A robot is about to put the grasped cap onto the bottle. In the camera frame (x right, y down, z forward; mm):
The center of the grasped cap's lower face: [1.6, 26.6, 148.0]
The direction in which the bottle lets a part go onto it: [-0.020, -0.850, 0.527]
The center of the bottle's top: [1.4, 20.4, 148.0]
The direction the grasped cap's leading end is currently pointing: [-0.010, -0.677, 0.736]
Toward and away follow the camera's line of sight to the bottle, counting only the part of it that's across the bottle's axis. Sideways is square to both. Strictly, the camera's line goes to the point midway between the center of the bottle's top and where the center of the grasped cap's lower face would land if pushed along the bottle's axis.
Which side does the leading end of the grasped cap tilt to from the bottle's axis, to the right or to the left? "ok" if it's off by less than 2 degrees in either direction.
ok

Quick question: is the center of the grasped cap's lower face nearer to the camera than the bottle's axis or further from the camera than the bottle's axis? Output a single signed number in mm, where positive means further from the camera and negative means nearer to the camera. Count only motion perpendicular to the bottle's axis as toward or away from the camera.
3.3

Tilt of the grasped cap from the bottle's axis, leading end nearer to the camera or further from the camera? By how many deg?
Further, 15.6 degrees

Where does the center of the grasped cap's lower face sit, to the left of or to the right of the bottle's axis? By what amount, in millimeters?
Right, 0.1 mm
